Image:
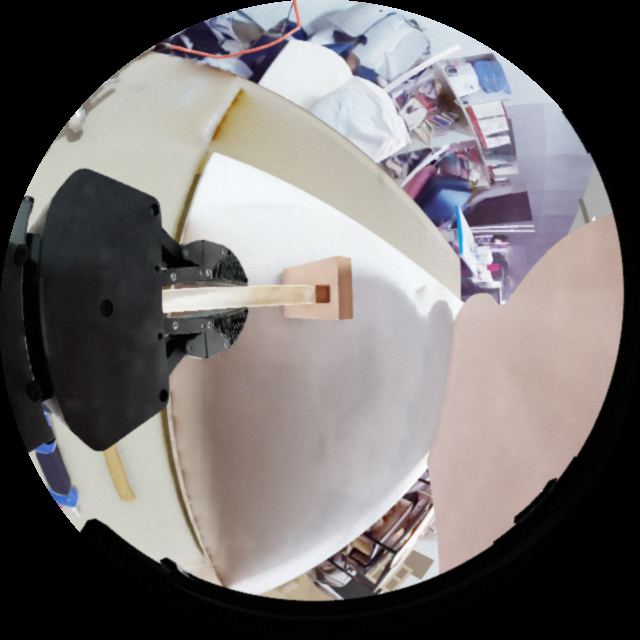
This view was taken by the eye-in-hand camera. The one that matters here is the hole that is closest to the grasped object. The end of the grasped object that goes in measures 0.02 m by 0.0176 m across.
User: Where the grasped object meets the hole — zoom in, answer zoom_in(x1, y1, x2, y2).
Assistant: zoom_in(230, 220, 370, 360)
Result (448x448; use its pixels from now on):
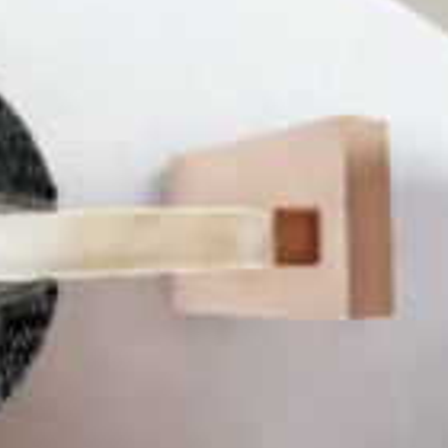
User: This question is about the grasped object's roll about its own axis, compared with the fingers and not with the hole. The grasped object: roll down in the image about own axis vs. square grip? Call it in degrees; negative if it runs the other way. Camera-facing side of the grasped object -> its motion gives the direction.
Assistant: 5
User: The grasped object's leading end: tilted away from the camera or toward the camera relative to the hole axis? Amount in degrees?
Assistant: toward, 12°
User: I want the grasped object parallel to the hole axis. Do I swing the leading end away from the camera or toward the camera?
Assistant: away
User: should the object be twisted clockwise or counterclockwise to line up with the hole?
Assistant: counterclockwise
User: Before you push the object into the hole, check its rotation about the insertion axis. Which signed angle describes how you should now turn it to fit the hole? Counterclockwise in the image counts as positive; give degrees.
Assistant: +7°
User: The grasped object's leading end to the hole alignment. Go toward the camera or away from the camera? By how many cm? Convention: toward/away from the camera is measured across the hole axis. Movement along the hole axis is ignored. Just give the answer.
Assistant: toward, 1.48 cm
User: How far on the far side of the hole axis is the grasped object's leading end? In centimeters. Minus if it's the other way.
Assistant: 1.48
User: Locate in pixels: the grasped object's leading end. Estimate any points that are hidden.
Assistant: (253, 237)
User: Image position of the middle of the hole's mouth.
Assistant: (295, 235)
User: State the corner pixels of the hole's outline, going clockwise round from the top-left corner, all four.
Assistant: (272, 208), (319, 202), (320, 265), (274, 266)
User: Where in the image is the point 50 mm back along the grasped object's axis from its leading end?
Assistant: (102, 239)
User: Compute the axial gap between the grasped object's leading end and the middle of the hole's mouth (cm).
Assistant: 0.48 cm
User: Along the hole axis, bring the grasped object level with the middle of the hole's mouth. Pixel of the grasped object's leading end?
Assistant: (264, 237)
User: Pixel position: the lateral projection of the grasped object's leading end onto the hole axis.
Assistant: (284, 235)
